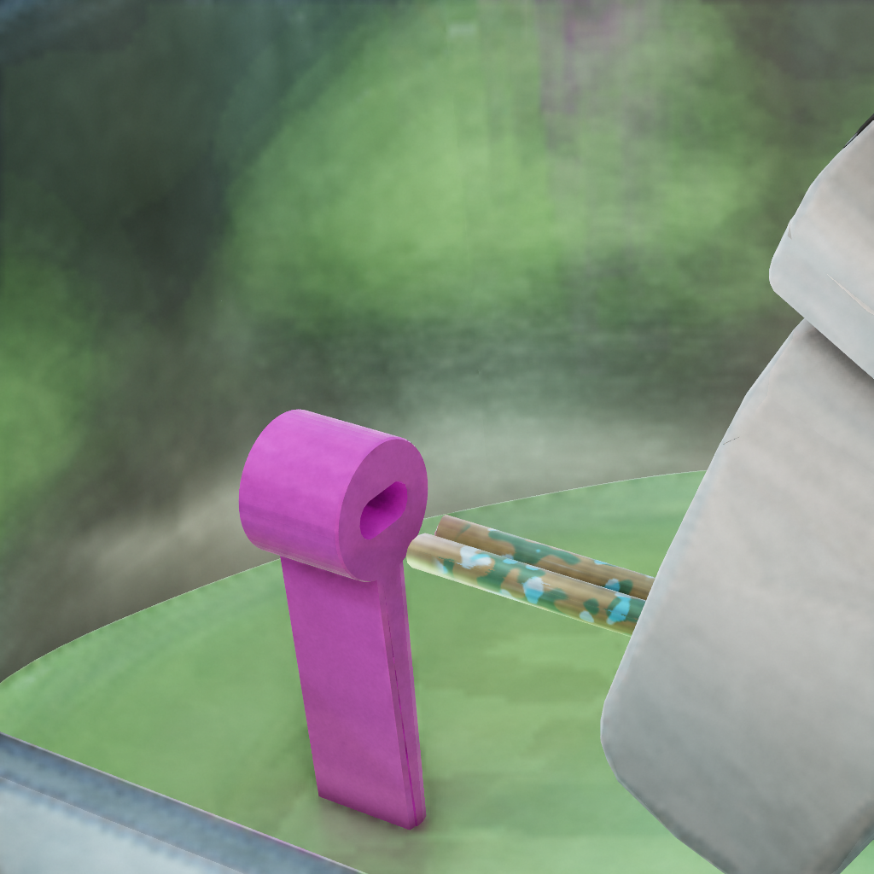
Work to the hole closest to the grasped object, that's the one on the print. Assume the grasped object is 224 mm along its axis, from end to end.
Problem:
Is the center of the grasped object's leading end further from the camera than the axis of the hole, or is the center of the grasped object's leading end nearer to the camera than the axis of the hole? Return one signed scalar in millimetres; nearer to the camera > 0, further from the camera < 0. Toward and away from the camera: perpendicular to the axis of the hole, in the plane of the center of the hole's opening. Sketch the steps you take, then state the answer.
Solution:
Leading end at [426, 539], hole at [383, 510]
Gap along the axis ≈ 14.7 mm
Pushed straight in, it lands at [363, 520]
Its miss has a component of 16.8 px nearer to the camera
Scale that way ≈ 3.0 px/mm
Offset = 16.8 / 3.0 = 5.6 mm
Answer: 5.6

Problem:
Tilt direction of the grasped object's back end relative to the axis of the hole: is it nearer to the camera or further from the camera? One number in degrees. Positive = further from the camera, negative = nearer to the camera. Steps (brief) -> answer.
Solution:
Leading end at [426, 539]
30 mm back along its center line: [559, 581]
If it were straight, that would be at [559, 580]
The difference has a component of 0.4 px nearer to the camera
At about 2.85 px/mm, that's 0.4 / 2.85 = 0.1 mm
Its back end leans asin(0.1 / 30) = 0° that way
Answer: 0
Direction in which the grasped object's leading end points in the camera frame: [-0.80, -0.23, 0.56]
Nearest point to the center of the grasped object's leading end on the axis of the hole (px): [446, 529]
